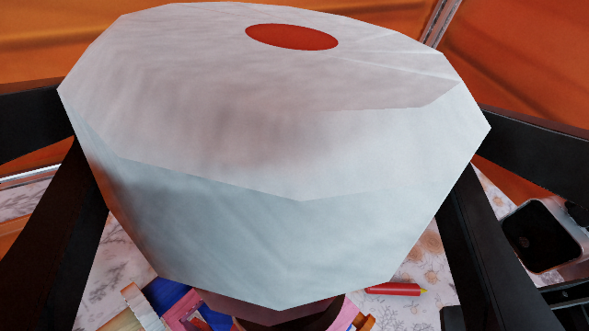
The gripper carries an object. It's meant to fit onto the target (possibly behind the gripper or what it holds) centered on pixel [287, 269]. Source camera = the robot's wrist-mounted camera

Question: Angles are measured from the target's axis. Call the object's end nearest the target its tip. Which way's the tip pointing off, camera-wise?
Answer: Toward the camera.

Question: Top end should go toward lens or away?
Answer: toward

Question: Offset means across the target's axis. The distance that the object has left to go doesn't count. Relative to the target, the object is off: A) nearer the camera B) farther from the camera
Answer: B

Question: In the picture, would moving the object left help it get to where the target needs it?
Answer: No

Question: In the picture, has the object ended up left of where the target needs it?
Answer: Yes

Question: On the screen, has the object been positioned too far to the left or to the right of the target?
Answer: It has been positioned too far to the left.
